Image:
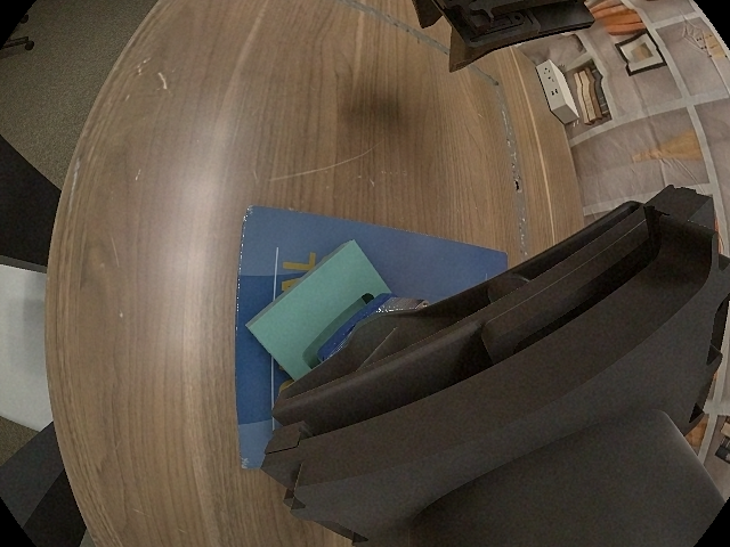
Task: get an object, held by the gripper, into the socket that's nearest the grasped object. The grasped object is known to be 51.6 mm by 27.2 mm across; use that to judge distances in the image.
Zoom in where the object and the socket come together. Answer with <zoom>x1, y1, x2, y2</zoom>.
<zoom>270, 250, 470, 450</zoom>
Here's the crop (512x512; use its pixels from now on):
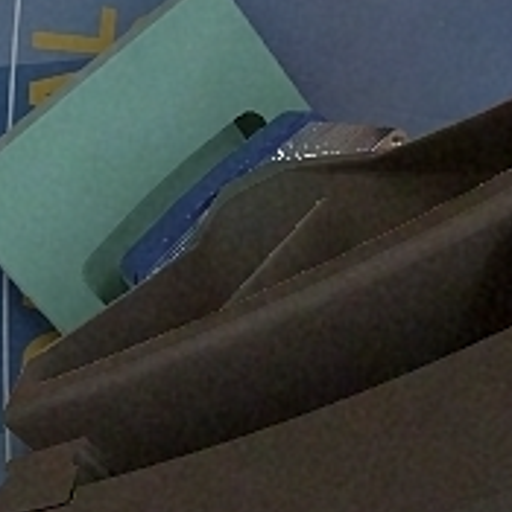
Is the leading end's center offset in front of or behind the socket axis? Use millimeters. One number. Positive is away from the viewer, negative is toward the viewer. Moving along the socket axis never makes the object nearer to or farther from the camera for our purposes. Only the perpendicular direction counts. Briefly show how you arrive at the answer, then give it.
Leading end at [235, 223], socket at [205, 230]
Gap along the axis ≈ 8.9 mm
Pushed straight in, it lands at [216, 219]
Its miss has a component of 7.8 px away from the viewer
Scale that way ≈ 4.05 px/mm
Offset = 7.8 / 4.05 = 1.9 mm
So: 1.9
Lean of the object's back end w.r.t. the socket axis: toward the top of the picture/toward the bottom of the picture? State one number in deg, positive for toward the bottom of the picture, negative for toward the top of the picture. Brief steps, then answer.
Leading end at [235, 223]
10 mm back along its center line: [257, 231]
If it were straight, that would be at [258, 228]
The difference has a component of 3.4 px toward the bottom of the picture
At about 4.95 px/mm, that's 3.4 / 4.95 = 0.7 mm
Its back end leans asin(0.7 / 10) = 4° that way, so its leading end points toward the top of the picture
So: 4
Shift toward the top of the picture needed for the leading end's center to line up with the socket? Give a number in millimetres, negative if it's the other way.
-3.1
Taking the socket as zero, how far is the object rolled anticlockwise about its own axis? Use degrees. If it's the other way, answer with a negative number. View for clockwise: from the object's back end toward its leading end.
-1
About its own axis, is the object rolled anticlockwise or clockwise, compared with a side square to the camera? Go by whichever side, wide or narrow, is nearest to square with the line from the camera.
clockwise
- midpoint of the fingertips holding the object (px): [285, 222]
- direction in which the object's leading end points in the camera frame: [-0.45, 0.02, 0.89]
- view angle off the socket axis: 27°
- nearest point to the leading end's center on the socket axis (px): [223, 235]
